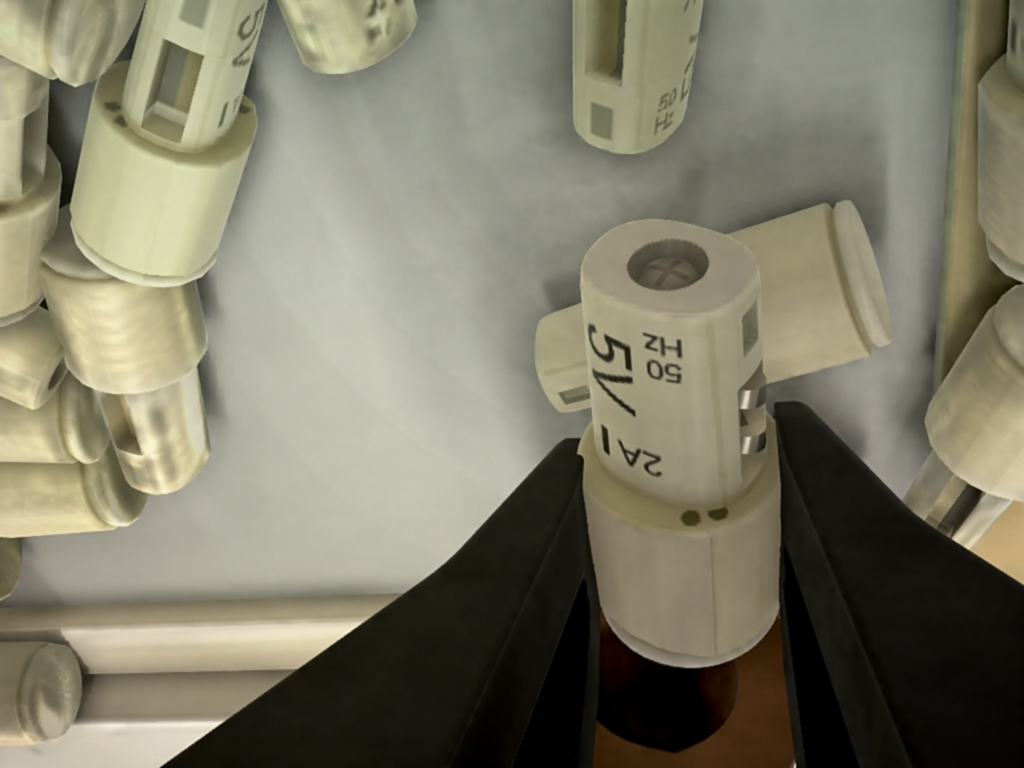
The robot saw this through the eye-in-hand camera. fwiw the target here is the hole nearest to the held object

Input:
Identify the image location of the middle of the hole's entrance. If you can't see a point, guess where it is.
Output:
(654, 676)

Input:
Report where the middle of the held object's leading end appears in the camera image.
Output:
(689, 595)

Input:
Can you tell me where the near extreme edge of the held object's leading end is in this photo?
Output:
(679, 671)

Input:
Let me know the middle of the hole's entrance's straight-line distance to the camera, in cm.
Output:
16.7 cm

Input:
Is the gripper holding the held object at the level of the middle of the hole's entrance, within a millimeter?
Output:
No

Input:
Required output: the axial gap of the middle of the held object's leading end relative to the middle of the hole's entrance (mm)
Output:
35.0

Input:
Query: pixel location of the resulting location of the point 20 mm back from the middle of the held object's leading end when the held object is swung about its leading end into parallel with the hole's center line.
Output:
(709, 474)

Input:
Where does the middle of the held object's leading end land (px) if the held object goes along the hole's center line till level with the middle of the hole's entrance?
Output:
(664, 752)

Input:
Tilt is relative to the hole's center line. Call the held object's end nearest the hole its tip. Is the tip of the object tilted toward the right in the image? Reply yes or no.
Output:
yes

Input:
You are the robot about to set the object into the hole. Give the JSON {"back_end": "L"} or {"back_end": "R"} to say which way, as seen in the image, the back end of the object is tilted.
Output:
{"back_end": "L"}

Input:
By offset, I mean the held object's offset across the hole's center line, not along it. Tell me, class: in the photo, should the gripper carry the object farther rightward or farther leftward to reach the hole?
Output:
It should carry it farther leftward.

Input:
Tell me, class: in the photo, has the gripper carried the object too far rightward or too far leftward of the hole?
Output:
It has carried it too far rightward.

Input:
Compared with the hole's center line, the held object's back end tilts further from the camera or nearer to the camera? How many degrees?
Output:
1° further

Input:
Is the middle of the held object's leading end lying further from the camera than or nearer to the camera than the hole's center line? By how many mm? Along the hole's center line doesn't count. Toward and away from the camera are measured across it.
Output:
10.6 mm nearer

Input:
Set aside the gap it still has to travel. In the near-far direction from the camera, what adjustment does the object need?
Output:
Move it farther from the camera.
